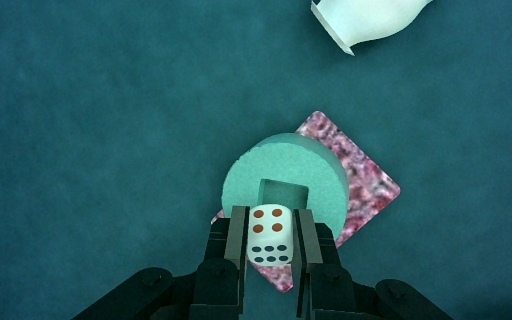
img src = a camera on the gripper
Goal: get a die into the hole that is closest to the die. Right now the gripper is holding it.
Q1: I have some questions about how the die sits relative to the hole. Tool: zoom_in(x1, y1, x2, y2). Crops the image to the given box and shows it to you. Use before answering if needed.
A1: zoom_in(210, 130, 370, 290)
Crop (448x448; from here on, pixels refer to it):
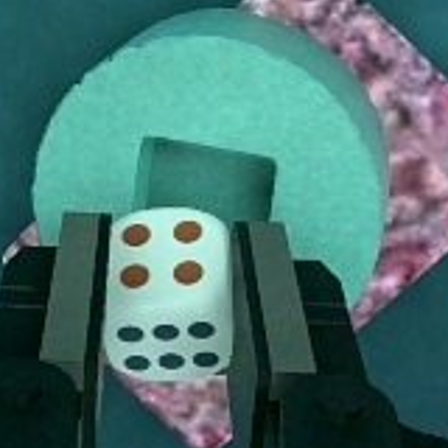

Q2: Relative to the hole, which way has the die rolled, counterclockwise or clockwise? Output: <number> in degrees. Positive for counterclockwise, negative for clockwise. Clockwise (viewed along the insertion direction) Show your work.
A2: Across its leading end, its midline runs from [111, 247] to [232, 241]
Matched to the hole, that would run from [110, 240] to [232, 248]
So it's rolled about 9° counterclockwise
=> 9

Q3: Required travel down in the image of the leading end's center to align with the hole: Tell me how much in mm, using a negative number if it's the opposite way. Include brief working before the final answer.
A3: Leading end at [171, 244], hole at [200, 211]
Gap along the axis ≈ 22.0 mm
Pushed straight in, it lands at [201, 197]
Its miss has a component of 13.9 px up in the image
Scale that way ≈ 5.92 px/mm
Offset = 13.9 / 5.92 = 2.3 mm
=> 2.3

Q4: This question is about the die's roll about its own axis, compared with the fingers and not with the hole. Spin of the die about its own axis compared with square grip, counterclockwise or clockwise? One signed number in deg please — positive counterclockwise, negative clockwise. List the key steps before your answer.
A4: Across its leading end, its midline runs from [111, 247] to [232, 241]
Square in the fingers, that would run from [110, 240] to [232, 248]
So it's rolled about 10° counterclockwise
=> 10

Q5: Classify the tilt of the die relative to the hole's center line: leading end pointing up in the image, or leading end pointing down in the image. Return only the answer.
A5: Up

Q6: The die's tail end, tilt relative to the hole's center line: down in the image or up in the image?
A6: Down

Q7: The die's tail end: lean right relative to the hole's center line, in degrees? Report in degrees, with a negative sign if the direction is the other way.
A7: 10

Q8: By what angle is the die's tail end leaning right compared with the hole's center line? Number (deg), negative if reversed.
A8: 10

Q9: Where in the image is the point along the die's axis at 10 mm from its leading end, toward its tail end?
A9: [168, 300]

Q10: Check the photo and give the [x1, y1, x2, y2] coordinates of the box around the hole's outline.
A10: [125, 133, 278, 288]

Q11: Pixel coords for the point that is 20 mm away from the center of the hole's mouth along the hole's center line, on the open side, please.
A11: [172, 255]

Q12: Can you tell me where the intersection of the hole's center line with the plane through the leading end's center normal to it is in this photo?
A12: [169, 259]

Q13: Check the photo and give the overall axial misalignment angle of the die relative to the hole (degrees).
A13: 31
